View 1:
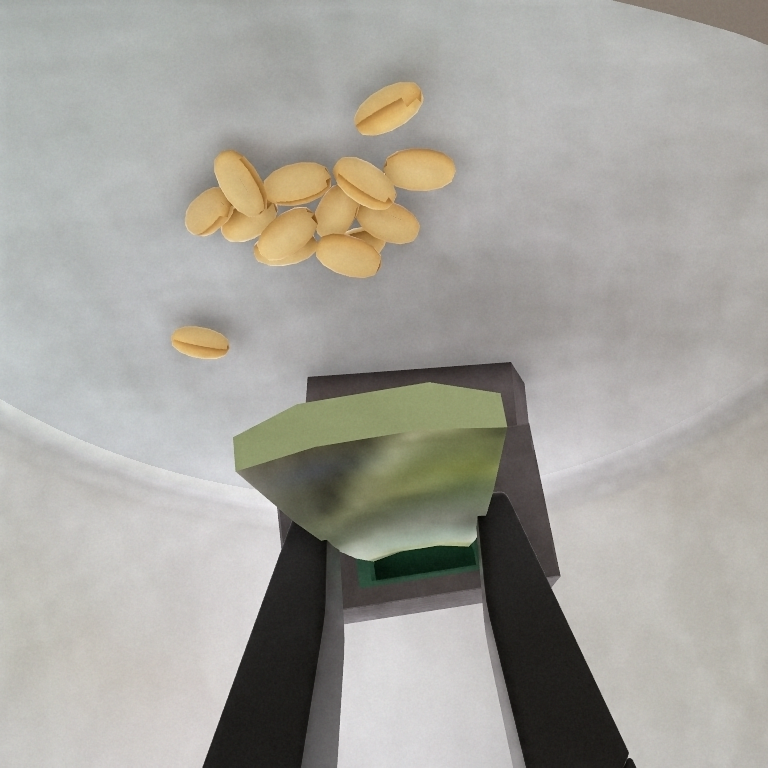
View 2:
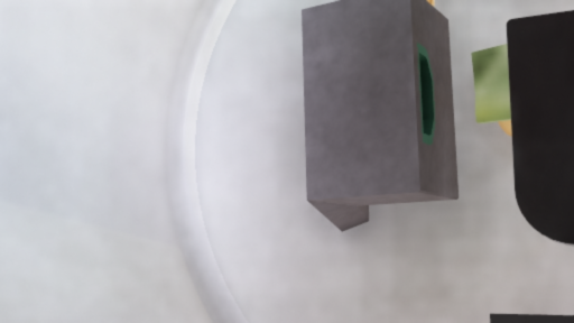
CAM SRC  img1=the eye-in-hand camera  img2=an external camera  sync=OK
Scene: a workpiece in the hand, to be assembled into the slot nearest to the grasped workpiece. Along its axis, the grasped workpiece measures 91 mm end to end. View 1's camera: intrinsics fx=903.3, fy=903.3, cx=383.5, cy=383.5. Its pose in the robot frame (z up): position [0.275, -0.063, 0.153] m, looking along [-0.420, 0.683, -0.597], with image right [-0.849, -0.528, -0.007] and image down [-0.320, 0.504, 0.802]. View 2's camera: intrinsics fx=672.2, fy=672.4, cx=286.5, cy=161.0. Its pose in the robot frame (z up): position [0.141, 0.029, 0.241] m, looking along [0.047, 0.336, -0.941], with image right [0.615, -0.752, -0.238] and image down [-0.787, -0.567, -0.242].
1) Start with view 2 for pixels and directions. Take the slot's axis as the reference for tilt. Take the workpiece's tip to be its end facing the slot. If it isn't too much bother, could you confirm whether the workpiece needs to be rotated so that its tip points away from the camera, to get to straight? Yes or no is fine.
No
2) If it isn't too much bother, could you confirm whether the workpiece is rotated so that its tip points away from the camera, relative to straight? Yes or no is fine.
Yes
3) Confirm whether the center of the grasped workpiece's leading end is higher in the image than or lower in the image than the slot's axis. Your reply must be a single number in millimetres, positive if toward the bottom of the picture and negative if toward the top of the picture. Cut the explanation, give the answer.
0.1
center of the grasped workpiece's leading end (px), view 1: (418, 540)
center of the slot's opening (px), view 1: (421, 550)
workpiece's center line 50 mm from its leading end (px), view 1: (400, 492)
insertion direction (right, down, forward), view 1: [0.09, 0.32, 0.94]
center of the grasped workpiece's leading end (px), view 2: (474, 89)
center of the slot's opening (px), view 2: (427, 95)
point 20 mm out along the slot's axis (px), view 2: (506, 83)
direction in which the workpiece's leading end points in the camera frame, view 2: [-0.83, 0.10, 0.55]
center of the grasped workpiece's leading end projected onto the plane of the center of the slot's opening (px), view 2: (427, 96)
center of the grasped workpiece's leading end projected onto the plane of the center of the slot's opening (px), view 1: (422, 550)
